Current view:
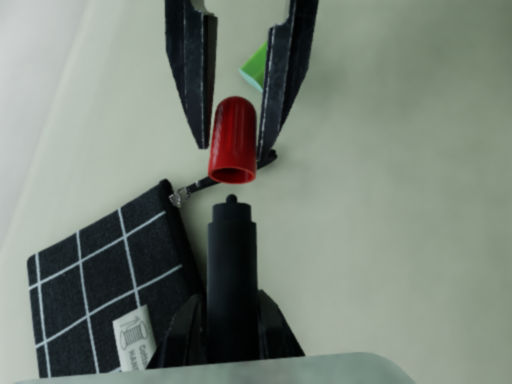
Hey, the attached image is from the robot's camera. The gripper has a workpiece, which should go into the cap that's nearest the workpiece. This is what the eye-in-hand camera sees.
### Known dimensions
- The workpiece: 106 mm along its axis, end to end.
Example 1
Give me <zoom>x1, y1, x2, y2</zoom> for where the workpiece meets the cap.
<zoom>140, 120, 390, 370</zoom>
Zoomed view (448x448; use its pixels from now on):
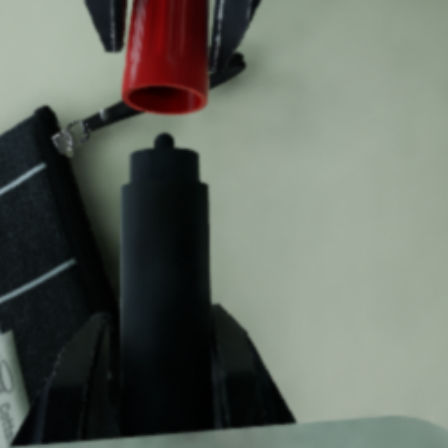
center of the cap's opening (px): [164, 100]
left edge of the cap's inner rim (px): [127, 97]
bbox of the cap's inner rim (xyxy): [127, 85, 201, 113]
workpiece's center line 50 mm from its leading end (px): [167, 374]
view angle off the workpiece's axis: 75°
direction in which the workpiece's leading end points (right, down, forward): [-0.03, -0.96, 0.27]
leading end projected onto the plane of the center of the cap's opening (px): [166, 100]
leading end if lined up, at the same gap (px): [162, 132]
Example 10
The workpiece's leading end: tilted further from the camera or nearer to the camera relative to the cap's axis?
nearer
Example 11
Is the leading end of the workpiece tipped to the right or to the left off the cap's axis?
left
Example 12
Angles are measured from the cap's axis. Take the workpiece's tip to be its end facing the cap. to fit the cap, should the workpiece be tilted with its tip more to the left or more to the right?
right
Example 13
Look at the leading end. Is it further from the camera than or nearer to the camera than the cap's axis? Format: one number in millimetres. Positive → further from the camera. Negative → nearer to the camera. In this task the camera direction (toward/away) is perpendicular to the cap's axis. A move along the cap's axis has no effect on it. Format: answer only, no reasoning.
0.1
